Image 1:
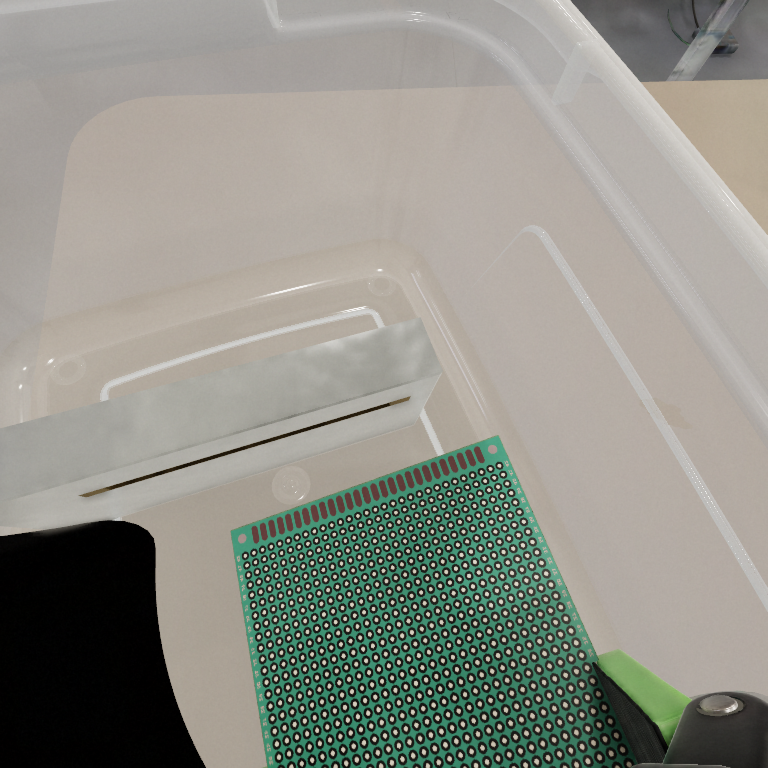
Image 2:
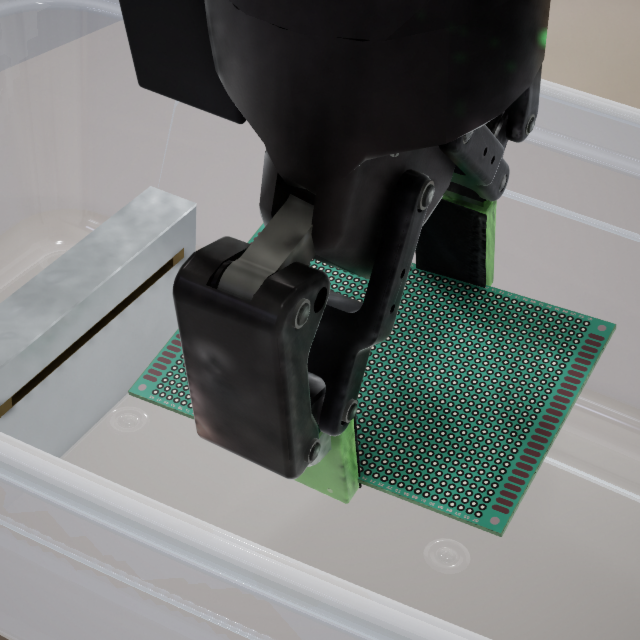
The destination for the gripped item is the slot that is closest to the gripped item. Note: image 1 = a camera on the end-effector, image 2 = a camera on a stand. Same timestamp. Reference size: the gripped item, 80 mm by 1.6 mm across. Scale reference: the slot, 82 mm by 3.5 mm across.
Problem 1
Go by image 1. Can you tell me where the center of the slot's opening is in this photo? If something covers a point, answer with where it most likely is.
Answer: (257, 443)

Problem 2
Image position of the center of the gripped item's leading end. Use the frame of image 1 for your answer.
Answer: (363, 483)

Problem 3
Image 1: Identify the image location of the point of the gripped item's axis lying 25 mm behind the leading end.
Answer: (390, 576)

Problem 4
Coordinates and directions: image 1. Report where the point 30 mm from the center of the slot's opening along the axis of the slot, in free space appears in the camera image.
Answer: (283, 548)

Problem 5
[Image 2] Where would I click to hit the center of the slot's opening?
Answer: (98, 326)

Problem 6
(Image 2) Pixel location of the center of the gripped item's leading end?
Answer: (200, 302)

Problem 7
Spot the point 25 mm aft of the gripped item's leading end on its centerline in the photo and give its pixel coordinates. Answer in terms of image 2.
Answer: (268, 325)

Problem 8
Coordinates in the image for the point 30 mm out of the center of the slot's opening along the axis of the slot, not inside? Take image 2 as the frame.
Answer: (180, 362)

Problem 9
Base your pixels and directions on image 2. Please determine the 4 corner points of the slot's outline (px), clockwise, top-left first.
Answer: (11, 397), (173, 257), (173, 266), (12, 406)

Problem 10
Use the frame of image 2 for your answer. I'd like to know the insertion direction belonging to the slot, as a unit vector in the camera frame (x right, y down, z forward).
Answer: [-0.87, -0.35, 0.34]

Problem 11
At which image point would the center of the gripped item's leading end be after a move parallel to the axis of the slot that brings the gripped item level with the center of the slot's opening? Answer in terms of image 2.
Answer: (146, 280)

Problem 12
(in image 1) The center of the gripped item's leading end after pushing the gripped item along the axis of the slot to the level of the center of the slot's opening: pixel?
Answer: (342, 416)

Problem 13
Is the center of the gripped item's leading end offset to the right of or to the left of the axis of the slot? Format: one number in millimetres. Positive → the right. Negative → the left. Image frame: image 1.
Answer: 25.5

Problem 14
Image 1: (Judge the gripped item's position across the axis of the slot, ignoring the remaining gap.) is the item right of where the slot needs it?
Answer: yes

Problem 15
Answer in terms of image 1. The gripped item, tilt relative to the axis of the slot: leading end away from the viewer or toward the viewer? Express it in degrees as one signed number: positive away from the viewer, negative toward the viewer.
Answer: 5

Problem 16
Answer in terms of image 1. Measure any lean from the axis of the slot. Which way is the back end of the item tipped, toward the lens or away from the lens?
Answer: Toward the lens

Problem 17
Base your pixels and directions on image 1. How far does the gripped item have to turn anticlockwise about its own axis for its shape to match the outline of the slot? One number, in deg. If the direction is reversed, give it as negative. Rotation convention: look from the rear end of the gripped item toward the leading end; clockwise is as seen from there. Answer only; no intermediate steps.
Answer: -13

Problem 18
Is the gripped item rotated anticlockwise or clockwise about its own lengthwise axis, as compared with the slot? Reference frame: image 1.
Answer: anticlockwise

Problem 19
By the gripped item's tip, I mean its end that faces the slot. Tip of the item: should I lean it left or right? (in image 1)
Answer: Left.

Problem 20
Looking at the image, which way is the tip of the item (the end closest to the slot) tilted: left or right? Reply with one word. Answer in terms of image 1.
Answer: right

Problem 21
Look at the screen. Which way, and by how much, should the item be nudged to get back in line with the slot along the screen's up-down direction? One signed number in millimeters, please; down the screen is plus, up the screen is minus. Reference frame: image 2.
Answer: +19.1 mm

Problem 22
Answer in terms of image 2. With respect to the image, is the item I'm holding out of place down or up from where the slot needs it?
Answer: up
